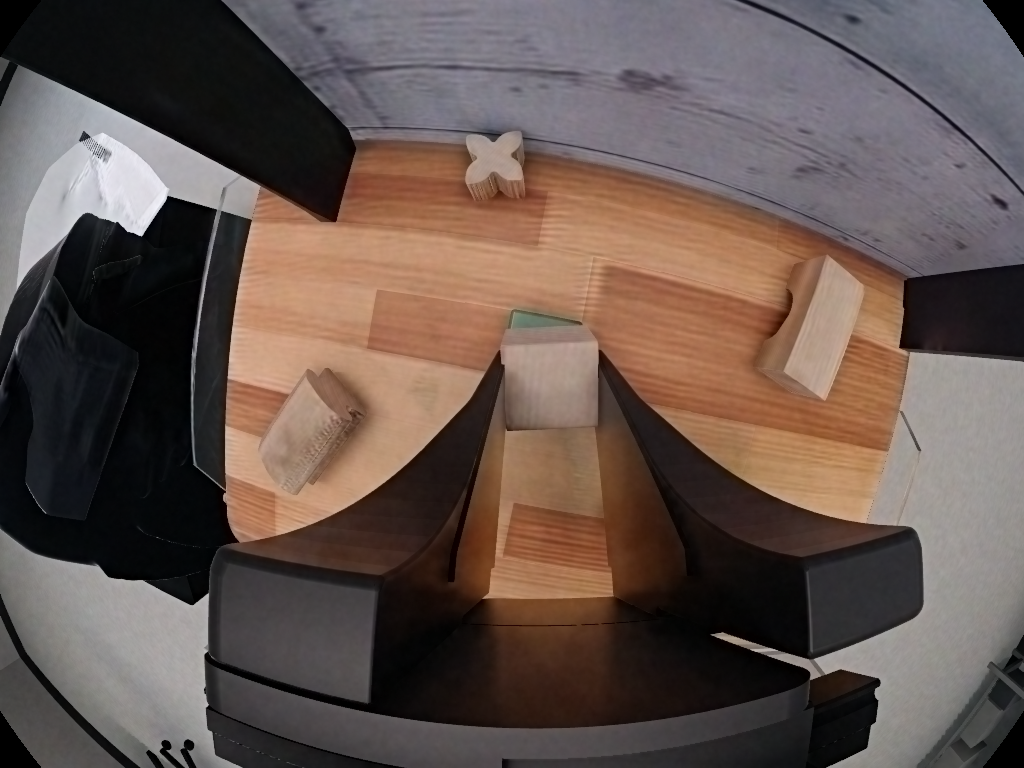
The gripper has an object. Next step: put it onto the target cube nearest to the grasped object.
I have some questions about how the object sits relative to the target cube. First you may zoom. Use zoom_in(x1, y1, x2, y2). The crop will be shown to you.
zoom_in(450, 260, 660, 470)
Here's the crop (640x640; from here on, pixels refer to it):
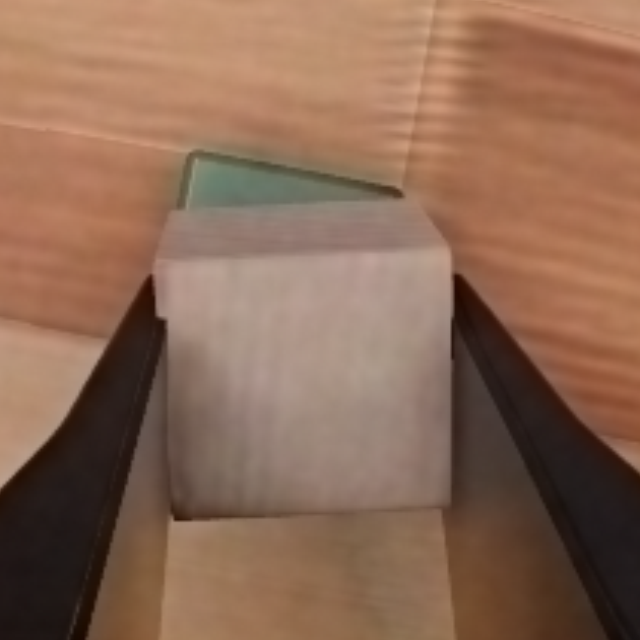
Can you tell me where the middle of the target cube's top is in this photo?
[276, 282]
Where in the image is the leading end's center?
[297, 318]
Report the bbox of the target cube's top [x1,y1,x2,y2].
[144, 146, 408, 418]
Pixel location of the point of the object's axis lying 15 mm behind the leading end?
[302, 354]
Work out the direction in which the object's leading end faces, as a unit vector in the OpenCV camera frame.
[0.04, -0.31, 0.95]
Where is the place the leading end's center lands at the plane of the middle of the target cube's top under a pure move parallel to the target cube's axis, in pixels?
[296, 316]
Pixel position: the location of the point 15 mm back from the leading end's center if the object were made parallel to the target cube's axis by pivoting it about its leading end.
[299, 326]
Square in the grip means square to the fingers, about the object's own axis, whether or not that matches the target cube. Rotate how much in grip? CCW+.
-2°
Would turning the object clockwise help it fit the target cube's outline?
Yes.
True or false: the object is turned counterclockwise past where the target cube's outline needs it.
True
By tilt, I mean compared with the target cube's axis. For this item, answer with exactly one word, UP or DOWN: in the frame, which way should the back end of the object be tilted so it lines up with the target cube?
UP
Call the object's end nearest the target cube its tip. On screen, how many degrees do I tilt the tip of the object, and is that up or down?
12°, down
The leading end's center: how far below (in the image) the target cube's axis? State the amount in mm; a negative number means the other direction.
4
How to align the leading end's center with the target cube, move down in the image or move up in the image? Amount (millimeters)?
4 mm up
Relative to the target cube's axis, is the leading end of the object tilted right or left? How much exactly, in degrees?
1° left
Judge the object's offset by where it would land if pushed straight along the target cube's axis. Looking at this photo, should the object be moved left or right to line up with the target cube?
It should be moved left.
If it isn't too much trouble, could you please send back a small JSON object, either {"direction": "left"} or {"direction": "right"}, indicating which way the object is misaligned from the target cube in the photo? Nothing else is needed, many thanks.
{"direction": "right"}
